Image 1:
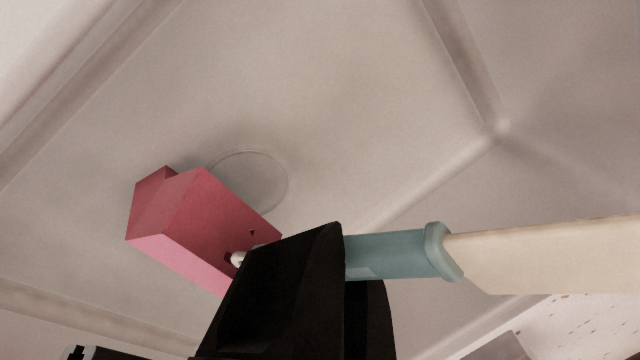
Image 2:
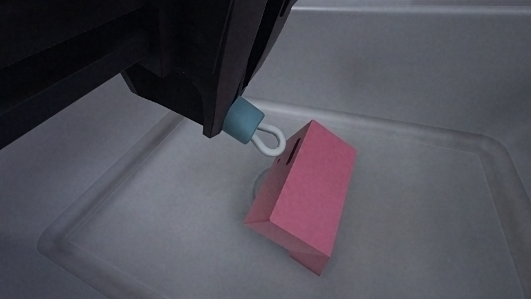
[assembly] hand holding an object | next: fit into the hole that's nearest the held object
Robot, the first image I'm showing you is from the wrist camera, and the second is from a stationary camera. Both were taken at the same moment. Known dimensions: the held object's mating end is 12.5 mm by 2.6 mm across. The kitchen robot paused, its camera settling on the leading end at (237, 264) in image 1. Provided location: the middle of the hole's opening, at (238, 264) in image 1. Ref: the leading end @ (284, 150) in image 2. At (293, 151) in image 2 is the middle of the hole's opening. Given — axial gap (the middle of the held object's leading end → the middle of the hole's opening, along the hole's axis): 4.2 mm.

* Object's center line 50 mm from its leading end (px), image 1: (364, 255)
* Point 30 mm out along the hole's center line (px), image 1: (303, 258)
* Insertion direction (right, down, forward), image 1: [-0.78, 0.19, 0.59]
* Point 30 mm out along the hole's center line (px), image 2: (228, 106)
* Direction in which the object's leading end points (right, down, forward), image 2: [0.82, 0.55, 0.17]
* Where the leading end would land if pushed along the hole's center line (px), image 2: (293, 156)
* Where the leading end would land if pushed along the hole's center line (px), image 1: (229, 264)
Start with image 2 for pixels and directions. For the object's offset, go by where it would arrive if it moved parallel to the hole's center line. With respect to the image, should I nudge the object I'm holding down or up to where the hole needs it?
up
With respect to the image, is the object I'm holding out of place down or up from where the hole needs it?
down
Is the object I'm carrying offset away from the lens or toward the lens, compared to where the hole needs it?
It's offset toward the lens.
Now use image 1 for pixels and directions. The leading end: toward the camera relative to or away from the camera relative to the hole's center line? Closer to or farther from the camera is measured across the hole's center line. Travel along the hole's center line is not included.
Toward
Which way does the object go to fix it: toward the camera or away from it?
Away from the camera, 4.0 mm.
